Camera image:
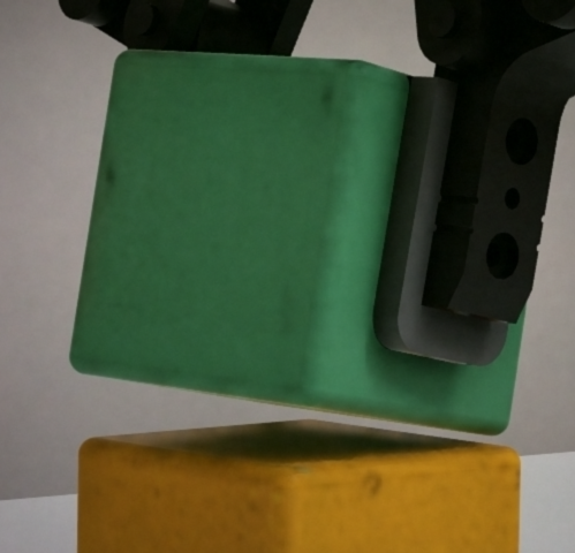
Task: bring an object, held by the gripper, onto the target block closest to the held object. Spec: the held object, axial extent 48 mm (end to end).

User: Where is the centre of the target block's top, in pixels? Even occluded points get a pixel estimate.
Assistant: (299, 441)
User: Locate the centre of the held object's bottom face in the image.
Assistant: (288, 405)
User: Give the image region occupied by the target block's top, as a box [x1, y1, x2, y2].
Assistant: [74, 416, 525, 470]
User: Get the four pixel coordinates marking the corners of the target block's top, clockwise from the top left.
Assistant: (74, 436), (310, 416), (525, 446), (285, 470)
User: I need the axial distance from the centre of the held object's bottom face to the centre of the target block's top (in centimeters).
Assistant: 0.5
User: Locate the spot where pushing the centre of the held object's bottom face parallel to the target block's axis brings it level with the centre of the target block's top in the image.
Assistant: (287, 442)
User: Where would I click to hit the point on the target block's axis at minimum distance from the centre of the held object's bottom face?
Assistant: (299, 404)
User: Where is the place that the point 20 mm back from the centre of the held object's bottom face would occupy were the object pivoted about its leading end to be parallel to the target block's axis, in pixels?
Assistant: (290, 268)
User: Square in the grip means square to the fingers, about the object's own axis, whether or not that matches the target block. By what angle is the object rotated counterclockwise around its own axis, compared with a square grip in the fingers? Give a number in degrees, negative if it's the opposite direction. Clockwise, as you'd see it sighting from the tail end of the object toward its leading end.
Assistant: 7
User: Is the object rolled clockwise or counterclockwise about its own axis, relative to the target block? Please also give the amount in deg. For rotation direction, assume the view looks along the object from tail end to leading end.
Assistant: 8 deg counterclockwise
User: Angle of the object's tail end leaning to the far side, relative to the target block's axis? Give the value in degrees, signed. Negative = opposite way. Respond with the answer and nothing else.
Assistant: 7
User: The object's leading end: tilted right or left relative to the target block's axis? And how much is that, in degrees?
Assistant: 8 deg left
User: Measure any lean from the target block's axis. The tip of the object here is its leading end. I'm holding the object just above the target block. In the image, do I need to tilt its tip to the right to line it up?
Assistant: Yes
